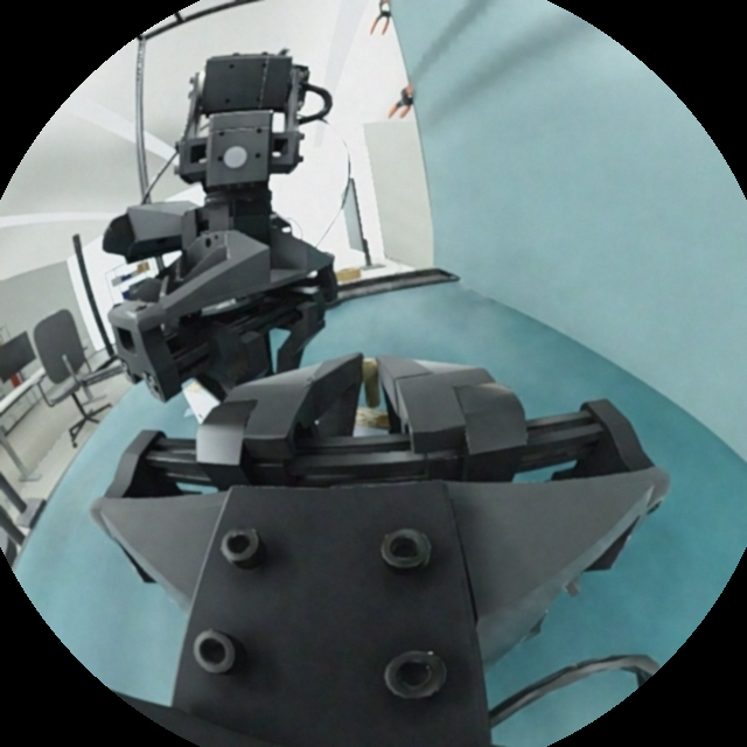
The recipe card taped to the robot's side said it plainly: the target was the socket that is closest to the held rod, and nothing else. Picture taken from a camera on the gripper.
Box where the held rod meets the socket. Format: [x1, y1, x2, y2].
[310, 330, 430, 450]
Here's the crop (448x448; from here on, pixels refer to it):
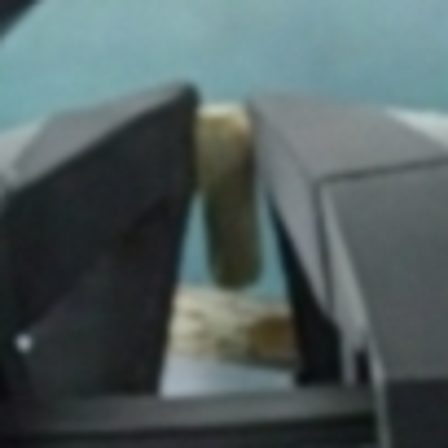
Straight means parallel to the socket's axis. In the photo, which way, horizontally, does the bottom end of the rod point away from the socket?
Left
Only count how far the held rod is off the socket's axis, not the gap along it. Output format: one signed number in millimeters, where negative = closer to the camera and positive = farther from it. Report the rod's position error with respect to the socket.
3.1
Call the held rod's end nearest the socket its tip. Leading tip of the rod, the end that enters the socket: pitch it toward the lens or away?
Away
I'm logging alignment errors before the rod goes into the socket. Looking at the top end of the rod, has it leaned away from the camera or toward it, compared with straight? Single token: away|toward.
away
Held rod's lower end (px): (237, 285)
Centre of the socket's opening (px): (274, 333)
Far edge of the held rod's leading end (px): (235, 277)
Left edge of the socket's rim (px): (245, 338)
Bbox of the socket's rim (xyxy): [245, 315, 302, 351]
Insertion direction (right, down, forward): [0.15, 0.86, 0.48]
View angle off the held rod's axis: 71.5°
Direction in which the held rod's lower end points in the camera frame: [0.09, 0.98, 0.20]
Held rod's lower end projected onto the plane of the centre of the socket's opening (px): (244, 324)
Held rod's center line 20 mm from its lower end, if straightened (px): (214, 160)
